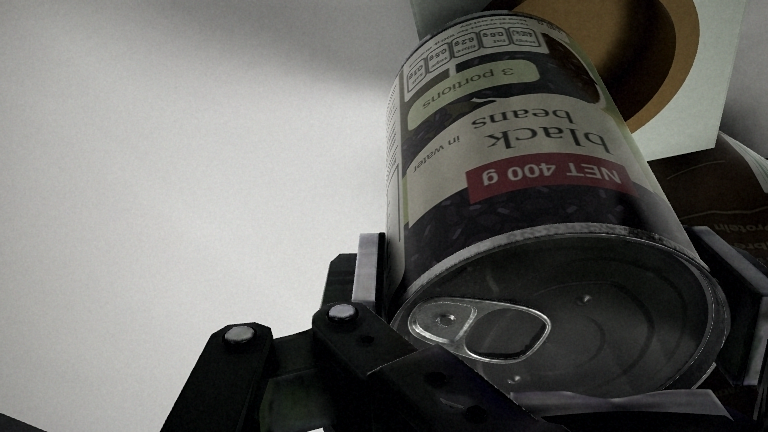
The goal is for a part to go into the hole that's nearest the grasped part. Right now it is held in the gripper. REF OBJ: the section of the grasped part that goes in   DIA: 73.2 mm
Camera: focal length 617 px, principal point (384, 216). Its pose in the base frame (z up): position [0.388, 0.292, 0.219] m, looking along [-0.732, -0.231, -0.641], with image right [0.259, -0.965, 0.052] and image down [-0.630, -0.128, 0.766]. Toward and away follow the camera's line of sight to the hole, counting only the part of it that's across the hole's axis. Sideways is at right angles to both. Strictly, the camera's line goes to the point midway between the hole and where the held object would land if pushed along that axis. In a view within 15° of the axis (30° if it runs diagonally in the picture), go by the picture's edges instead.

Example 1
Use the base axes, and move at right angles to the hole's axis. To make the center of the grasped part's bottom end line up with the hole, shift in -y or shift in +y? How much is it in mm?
-y, 30.7 mm

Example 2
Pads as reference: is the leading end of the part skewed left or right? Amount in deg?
0°

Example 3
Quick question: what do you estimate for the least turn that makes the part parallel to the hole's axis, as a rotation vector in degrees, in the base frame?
[6, -9, 0]

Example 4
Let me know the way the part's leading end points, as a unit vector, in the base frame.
[-0.15, -0.10, -0.98]

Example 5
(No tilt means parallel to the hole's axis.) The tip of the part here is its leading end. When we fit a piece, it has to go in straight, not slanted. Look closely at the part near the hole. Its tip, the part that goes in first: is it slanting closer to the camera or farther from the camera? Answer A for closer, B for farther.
B

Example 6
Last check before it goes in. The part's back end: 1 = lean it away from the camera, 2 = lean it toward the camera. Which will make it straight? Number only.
1

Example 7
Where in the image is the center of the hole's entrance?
(569, 74)

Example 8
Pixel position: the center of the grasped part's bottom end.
(489, 109)

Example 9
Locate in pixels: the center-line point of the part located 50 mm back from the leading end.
(511, 197)

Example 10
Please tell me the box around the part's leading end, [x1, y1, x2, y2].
[387, 9, 593, 189]

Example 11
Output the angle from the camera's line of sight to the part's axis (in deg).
32°

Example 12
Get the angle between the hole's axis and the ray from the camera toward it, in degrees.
41°

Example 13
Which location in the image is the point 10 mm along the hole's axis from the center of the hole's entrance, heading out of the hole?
(576, 91)

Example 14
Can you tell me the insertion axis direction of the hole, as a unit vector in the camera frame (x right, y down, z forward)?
[-0.05, -0.77, 0.64]

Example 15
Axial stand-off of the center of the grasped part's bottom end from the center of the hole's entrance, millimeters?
15.9 mm

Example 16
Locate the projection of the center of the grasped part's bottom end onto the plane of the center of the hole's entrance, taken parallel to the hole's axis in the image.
(482, 81)

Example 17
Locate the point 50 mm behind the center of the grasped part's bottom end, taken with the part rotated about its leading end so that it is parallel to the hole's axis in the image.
(516, 218)
